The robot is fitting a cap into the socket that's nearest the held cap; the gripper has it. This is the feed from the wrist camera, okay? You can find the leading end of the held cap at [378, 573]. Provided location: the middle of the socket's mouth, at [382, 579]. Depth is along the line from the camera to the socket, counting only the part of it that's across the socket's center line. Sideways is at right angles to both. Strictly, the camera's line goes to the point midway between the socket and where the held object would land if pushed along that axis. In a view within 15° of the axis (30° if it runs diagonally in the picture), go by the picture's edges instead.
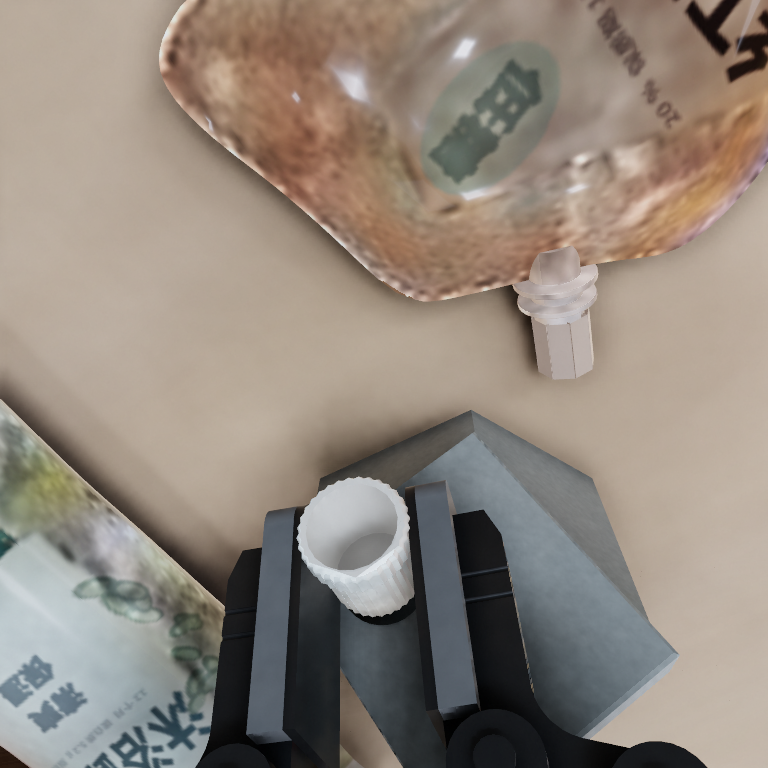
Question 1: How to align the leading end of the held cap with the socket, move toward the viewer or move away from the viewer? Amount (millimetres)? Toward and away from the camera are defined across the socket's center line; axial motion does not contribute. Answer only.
away, 4.6 mm

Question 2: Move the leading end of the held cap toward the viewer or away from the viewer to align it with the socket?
away

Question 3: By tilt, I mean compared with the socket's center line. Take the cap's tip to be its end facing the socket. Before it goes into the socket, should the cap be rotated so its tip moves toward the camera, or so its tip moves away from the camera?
It should be rotated so its tip moves away from the camera.
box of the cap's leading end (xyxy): [334, 530, 424, 619]
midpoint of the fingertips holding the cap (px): [371, 559]
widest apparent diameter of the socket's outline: 91 px
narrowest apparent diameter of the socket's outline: 86 px
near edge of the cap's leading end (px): [401, 611]
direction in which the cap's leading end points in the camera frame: [0.22, 0.60, 0.77]

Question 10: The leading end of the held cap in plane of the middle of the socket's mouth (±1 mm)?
no
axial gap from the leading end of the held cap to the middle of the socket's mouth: 15.6 mm
